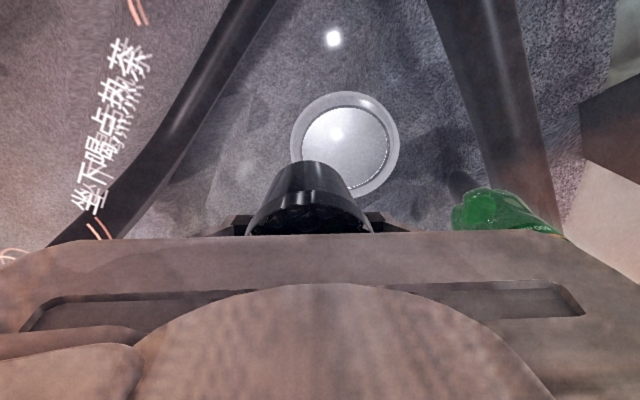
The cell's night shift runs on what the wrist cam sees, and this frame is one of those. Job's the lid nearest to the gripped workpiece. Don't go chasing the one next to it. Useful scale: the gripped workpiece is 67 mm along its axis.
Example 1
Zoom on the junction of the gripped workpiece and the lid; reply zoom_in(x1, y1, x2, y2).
zoom_in(180, 40, 470, 330)
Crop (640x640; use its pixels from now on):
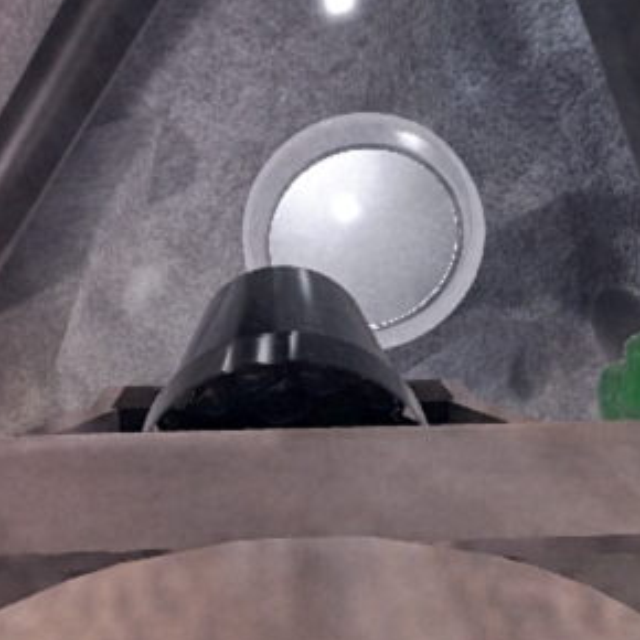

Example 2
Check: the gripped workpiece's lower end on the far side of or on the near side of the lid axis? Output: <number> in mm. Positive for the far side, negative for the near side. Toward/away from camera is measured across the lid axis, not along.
25

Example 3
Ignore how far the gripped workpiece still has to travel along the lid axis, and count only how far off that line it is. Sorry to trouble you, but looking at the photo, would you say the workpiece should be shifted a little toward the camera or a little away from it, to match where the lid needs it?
toward

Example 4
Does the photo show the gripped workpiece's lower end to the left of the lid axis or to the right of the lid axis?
Left

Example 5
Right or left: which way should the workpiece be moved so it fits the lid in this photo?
right

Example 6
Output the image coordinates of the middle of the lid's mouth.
(364, 249)

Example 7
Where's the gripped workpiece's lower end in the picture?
(282, 342)

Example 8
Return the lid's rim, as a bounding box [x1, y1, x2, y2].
[260, 141, 468, 340]

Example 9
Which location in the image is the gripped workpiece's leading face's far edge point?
(293, 411)

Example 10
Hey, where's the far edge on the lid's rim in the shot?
(371, 340)

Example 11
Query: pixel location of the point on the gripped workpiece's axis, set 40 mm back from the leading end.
(285, 419)

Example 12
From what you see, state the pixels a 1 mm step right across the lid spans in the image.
3.5

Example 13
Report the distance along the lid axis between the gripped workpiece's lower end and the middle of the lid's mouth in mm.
4 mm

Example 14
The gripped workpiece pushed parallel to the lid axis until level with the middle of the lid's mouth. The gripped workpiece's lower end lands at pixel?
(282, 335)

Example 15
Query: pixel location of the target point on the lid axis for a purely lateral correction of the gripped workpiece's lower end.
(366, 254)
